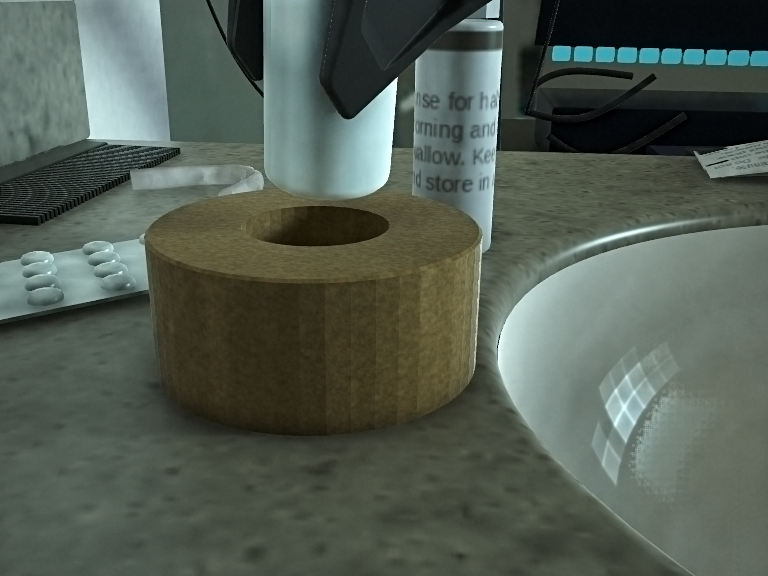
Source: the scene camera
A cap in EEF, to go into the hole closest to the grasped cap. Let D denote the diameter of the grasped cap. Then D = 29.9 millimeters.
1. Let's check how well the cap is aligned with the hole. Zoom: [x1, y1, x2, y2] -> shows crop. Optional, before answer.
[170, 20, 440, 290]
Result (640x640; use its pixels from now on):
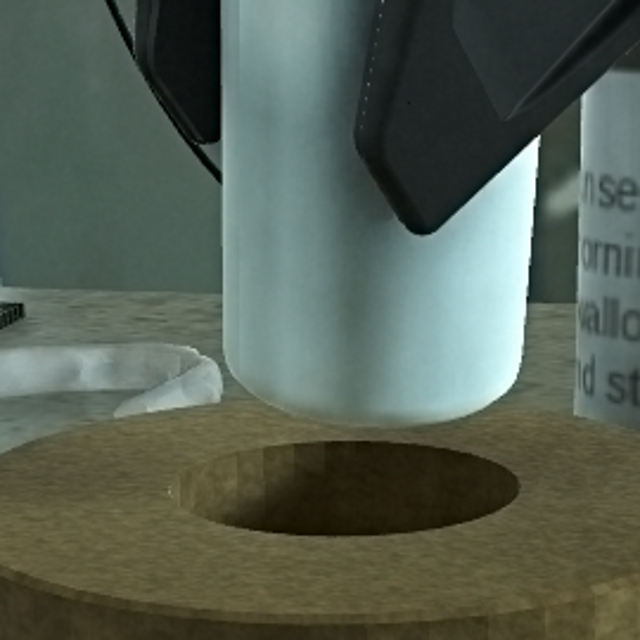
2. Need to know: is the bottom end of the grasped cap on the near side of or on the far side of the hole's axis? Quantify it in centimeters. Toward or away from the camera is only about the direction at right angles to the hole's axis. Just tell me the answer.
0.9 cm to the far side
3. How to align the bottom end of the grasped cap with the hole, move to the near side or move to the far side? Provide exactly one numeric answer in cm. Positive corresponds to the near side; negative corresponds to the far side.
0.9
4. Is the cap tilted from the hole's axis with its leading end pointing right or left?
left
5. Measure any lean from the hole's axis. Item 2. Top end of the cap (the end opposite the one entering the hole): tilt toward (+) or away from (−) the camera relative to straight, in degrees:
11°
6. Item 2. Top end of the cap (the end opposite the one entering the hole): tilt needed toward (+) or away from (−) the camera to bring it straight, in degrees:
-11°
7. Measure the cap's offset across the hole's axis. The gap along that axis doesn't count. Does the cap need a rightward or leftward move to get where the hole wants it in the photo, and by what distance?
Leftward, 3 mm
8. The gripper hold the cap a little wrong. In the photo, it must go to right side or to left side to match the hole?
Left side
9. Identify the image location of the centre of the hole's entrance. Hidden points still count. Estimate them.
[346, 484]
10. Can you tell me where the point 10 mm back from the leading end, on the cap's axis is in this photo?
[375, 279]
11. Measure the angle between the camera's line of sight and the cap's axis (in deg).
67
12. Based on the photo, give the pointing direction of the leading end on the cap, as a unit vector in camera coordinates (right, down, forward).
[-0.07, 0.86, 0.51]
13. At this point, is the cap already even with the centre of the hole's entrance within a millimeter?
no
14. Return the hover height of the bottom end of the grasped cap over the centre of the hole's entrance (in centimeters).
0.9
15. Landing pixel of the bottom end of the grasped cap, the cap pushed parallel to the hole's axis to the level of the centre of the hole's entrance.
[373, 461]
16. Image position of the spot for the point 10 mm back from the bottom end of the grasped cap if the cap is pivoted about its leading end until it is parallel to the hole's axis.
[370, 274]
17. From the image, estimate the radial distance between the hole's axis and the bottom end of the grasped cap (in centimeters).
0.9
